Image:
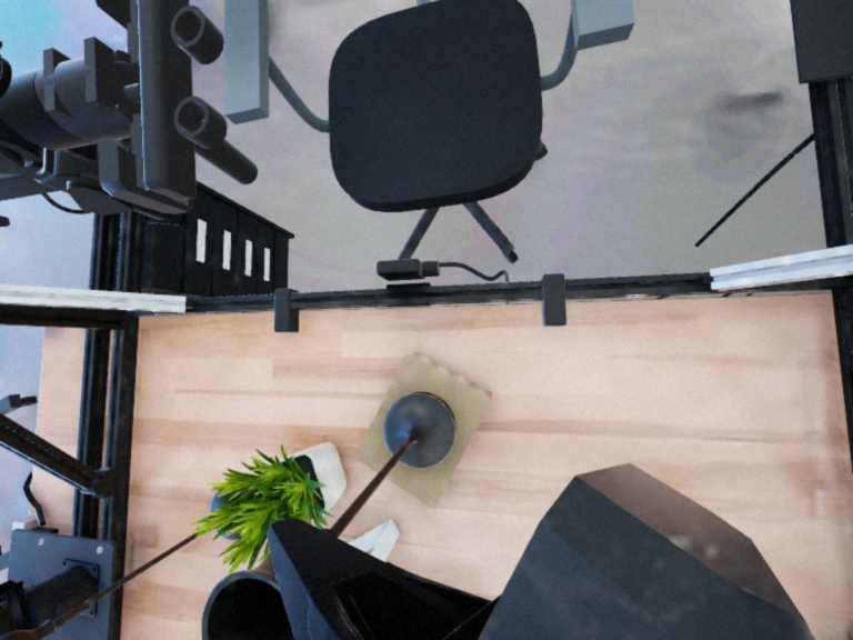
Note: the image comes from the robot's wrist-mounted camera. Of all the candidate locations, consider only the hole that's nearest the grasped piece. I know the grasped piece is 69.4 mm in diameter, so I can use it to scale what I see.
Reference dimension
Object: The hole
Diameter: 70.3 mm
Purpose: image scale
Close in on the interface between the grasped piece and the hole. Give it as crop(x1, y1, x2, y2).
crop(280, 340, 510, 570)
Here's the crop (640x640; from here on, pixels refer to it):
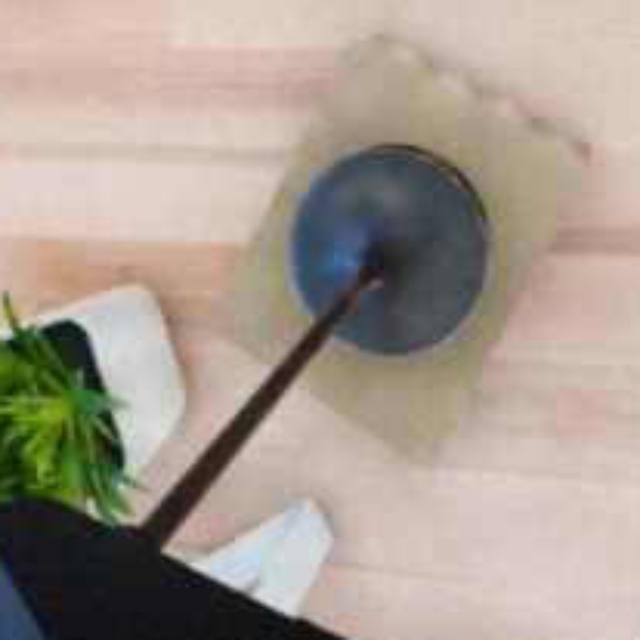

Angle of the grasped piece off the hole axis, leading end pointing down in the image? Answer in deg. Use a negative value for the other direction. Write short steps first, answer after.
Leading end at (388, 249)
50 mm back along its center line: (352, 292)
If it were straight, that would be at (349, 291)
The difference has a component of 0.8 px down in the image
At about 3.51 px/mm, that's 0.8 / 3.51 = 0.2 mm
Its tail end leans asin(0.2 / 50) = 0° that way
=> 0

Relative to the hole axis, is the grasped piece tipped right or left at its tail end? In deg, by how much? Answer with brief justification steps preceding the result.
Leading end at (388, 249)
50 mm back along its center line: (352, 292)
If it were straight, that would be at (349, 291)
The difference has a component of 3.4 px right
At about 3.31 px/mm, that's 3.4 / 3.31 = 1.0 mm
Its tail end leans asin(1.0 / 50) = 1° that way, so its leading end points left
=> right, 1°

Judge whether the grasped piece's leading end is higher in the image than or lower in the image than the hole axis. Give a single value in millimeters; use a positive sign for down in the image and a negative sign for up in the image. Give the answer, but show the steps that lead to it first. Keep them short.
Leading end at (388, 249), hole at (397, 238)
Gap along the axis ≈ 30.7 mm
Pushed straight in, it lands at (406, 229)
Its miss has a component of 9.2 px up in the image
Scale that way ≈ 2.7 px/mm
Offset = 9.2 / 2.7 = 3.4 mm
=> -3.4

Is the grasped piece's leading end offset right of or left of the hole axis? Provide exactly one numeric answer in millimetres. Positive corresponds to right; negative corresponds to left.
+3.5

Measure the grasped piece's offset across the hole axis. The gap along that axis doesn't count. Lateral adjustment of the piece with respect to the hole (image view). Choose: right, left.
Left

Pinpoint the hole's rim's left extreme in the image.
(308, 233)

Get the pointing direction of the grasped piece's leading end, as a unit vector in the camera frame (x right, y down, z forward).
[0.18, 0.07, 0.98]

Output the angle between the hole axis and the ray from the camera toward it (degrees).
18°

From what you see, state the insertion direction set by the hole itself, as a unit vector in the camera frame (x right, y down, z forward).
[0.20, 0.08, 0.98]

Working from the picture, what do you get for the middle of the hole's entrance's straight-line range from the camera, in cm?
36.6 cm
